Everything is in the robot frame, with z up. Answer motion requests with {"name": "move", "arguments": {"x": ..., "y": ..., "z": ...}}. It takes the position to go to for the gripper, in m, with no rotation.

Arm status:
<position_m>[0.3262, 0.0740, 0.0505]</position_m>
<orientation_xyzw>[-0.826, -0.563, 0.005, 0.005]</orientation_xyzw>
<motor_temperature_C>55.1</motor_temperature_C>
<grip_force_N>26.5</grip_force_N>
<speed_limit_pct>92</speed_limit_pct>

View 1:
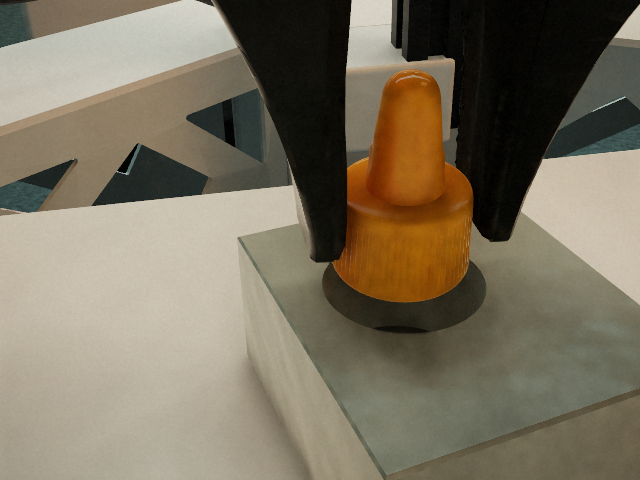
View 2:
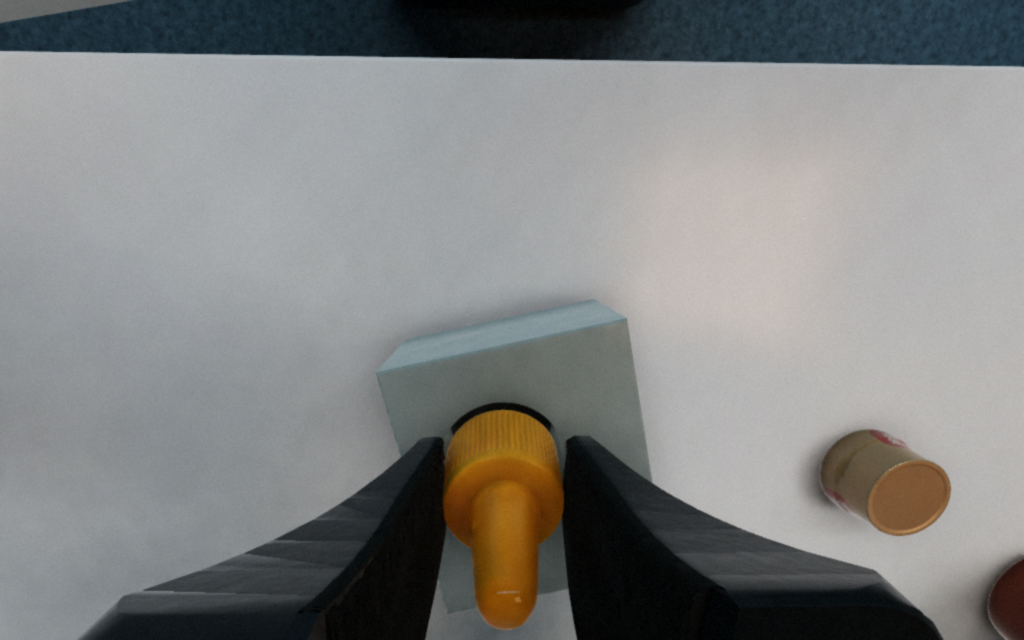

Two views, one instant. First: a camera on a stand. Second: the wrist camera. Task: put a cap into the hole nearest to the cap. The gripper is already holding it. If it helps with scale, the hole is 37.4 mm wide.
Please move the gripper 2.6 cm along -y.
{"name": "move", "arguments": {"x": 0.3262, "y": 0.0480, "z": 0.0505}}

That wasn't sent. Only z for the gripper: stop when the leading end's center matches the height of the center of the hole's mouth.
{"name": "move", "arguments": {"x": 0.3262, "y": 0.0740, "z": 0.0463}}
